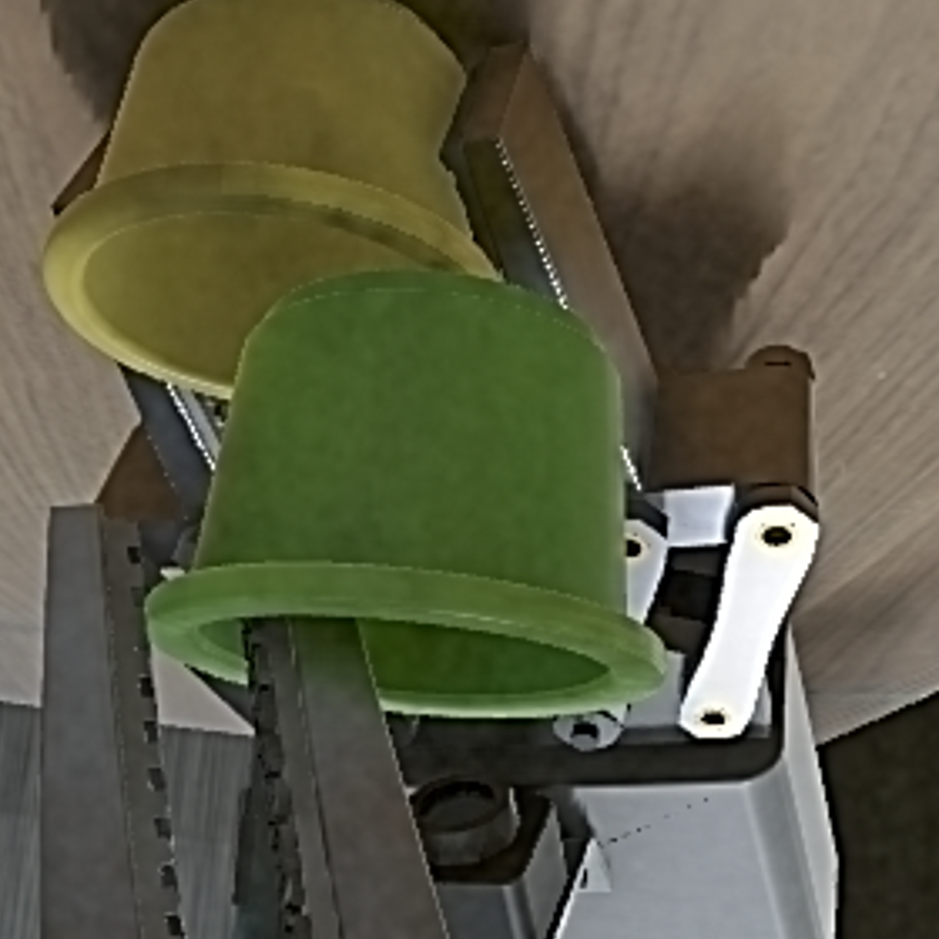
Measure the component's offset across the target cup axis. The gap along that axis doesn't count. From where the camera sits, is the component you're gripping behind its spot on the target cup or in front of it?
In front
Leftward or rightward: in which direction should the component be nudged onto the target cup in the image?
Leftward
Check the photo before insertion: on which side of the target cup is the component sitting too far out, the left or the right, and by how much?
The right, 18.5 mm
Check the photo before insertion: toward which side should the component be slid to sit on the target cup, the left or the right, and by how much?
The left, 18.5 mm
